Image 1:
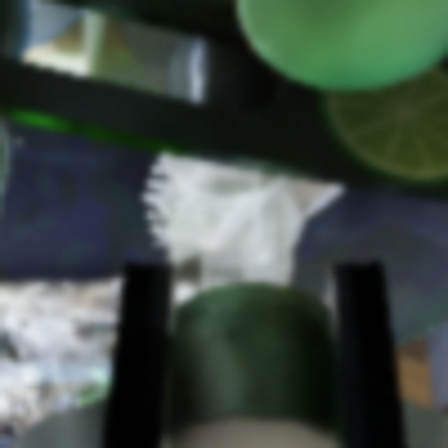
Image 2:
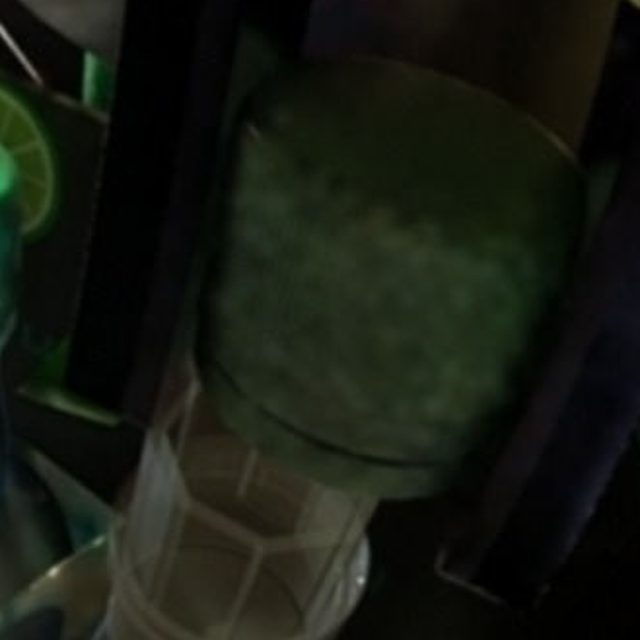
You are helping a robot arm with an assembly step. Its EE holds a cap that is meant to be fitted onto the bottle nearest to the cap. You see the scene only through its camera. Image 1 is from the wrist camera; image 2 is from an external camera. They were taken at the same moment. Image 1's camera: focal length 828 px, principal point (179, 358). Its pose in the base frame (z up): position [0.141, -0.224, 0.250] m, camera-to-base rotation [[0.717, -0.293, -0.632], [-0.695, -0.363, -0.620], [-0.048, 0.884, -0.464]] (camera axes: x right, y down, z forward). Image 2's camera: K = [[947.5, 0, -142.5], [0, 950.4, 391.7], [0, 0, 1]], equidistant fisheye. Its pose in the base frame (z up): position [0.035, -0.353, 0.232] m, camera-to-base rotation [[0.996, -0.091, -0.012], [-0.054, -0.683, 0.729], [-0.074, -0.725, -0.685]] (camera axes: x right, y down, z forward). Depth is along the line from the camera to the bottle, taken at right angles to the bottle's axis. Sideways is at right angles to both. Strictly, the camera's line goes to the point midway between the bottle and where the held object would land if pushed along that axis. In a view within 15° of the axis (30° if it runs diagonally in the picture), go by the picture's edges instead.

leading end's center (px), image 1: (251, 325)
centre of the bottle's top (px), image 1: (228, 279)
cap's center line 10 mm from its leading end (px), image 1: (251, 385)
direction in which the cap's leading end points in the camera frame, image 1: [0.05, -0.89, 0.46]
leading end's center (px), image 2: (351, 371)
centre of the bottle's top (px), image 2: (271, 453)
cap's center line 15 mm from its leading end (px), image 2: (405, 201)
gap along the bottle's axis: 9 mm
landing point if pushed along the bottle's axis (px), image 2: (319, 458)
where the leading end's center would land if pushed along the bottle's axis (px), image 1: (252, 273)
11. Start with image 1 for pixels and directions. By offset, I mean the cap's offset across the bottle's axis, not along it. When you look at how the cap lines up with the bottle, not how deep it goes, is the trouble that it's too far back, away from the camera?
No
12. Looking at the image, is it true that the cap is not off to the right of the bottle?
No
